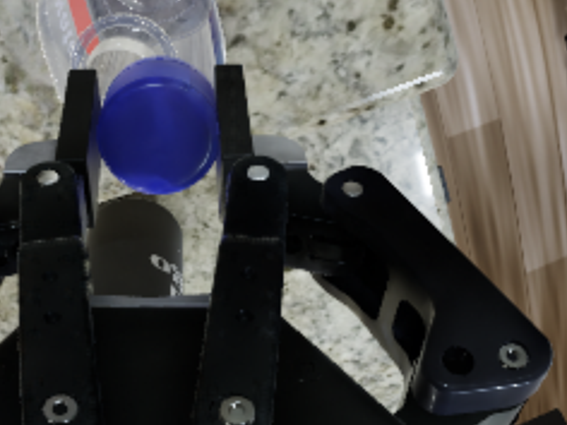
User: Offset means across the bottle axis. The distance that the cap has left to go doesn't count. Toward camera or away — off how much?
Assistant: 1.6 mm away from the camera.
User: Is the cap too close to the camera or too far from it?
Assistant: Too far
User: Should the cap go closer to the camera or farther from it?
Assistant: Closer
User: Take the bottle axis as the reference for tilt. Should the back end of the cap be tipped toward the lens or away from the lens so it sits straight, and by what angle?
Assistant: Away from the lens, 4°
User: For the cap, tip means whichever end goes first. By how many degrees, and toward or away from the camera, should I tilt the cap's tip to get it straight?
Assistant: 4 degrees, toward the camera.
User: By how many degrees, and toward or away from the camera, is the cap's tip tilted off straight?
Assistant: 4 degrees, away from the camera.
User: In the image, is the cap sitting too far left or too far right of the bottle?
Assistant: Right
